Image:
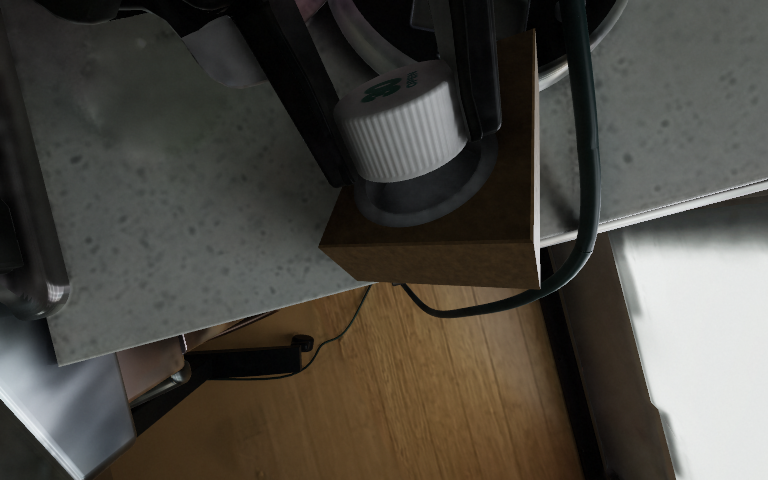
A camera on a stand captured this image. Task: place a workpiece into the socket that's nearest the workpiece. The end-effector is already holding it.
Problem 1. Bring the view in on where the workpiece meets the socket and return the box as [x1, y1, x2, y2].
[290, 50, 500, 260]
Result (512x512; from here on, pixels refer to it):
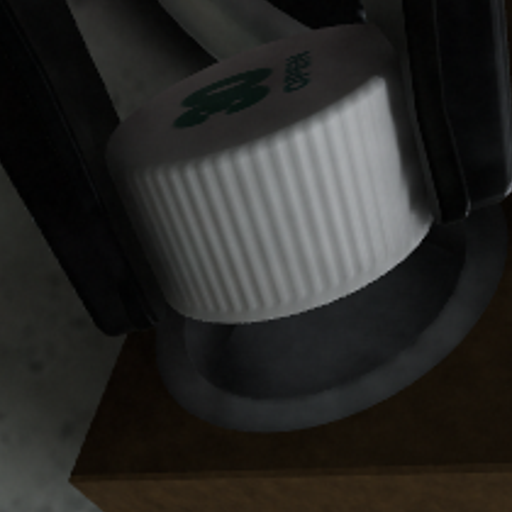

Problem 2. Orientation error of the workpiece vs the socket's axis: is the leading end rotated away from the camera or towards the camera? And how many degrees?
Towards, 10°

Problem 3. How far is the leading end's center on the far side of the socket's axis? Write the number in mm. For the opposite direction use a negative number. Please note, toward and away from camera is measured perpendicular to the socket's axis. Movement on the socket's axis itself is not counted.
2.0

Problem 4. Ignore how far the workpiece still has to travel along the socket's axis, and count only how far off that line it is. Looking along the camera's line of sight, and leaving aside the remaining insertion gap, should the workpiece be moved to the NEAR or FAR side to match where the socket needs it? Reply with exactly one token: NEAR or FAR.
NEAR

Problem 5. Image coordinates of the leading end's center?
(292, 240)

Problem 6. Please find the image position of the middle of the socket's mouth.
(313, 280)

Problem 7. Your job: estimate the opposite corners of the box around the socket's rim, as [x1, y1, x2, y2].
[184, 177, 466, 399]

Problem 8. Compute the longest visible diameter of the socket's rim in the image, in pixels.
305 px

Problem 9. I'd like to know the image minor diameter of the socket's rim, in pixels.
189 px

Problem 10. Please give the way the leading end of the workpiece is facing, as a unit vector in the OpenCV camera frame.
[0.33, 0.70, 0.63]

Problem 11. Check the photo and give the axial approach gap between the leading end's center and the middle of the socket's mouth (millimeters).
4.6 mm

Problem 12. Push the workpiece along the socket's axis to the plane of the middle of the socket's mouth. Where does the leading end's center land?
(307, 271)

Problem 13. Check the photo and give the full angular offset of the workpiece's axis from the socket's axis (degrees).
13°
